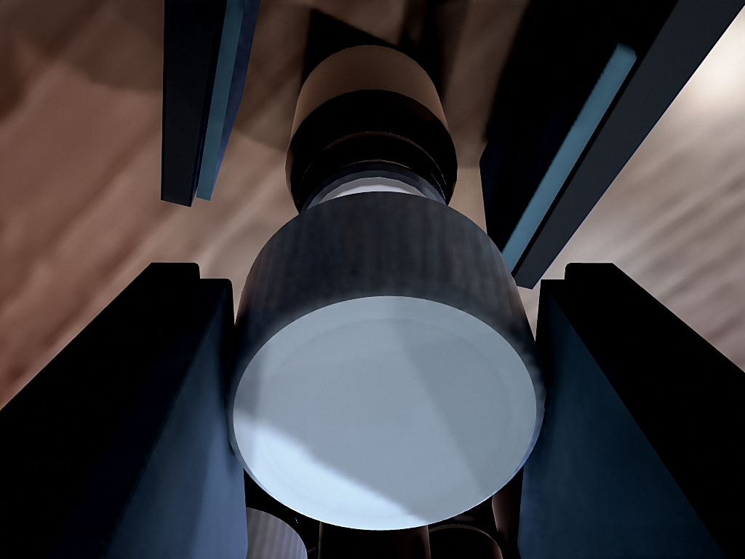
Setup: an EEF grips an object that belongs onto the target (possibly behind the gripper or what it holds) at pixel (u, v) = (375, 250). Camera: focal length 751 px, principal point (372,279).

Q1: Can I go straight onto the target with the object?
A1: Yes. It's lined up and straight, so guide it straight on.
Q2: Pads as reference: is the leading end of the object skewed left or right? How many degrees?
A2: 0.3 degrees left
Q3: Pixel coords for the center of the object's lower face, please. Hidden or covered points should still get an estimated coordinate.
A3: (379,316)
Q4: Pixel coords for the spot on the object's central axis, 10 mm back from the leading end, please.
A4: (382,379)
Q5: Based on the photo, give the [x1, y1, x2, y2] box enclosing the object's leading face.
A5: [241, 189, 515, 422]
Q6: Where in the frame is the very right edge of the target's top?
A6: (447,246)
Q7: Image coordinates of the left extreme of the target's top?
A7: (303,254)
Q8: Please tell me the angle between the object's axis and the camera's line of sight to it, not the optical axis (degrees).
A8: 33.1
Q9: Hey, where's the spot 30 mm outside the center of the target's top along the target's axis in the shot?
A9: (384,422)
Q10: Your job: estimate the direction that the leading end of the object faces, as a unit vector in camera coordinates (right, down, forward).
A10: [-0.02, -0.50, 0.86]
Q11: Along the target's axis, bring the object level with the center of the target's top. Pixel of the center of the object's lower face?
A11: (375,238)
